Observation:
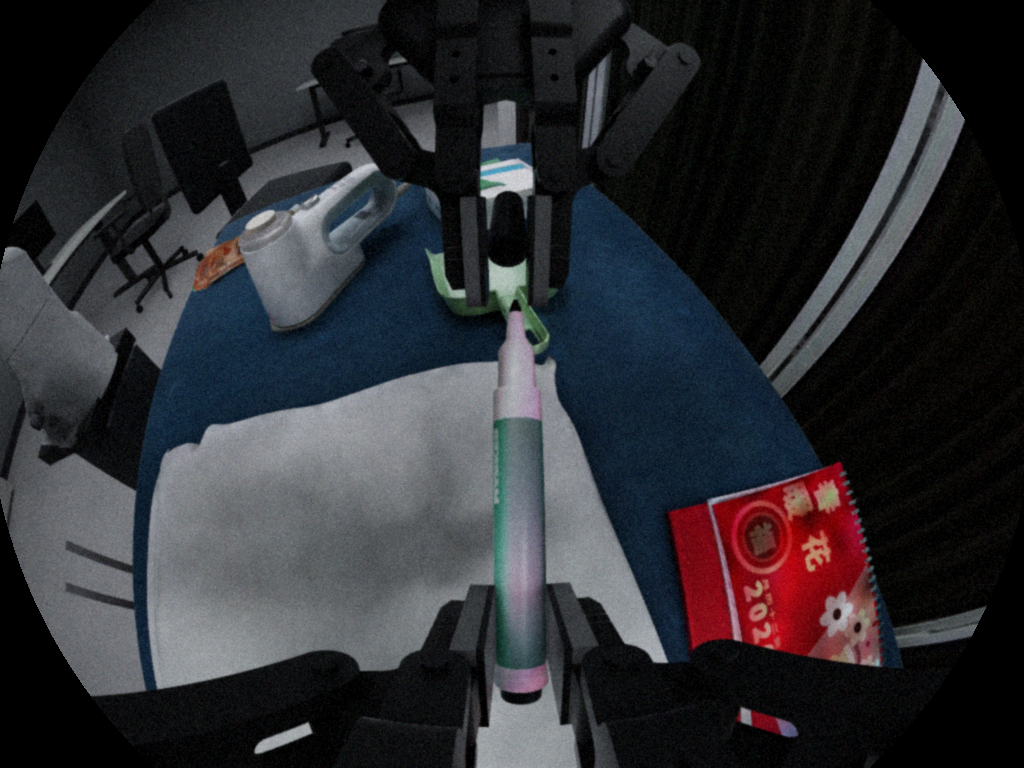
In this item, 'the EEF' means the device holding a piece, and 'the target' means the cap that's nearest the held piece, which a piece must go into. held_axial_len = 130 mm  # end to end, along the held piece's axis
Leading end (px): (515, 300)
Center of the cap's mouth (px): (507, 251)
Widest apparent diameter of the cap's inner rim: 32 px
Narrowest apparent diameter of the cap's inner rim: 26 px
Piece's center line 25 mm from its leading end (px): (516, 365)
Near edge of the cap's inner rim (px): (507, 237)
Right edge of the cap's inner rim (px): (523, 251)
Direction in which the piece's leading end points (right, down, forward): [-0.01, -0.93, 0.35]
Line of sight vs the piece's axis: 56.0 deg
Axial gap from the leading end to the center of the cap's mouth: 22 mm
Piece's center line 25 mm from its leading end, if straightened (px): (515, 355)
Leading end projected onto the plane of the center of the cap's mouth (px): (514, 263)

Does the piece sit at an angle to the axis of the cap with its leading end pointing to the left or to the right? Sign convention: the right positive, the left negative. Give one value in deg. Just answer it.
-0.7

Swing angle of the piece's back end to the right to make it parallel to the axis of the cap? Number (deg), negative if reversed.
-0.7

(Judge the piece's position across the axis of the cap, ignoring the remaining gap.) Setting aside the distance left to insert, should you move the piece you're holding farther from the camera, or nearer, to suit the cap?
Nearer

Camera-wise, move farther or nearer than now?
Nearer

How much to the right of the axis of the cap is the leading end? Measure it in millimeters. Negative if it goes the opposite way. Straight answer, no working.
3

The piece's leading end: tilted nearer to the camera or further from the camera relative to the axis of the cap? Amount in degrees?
14.4 deg nearer
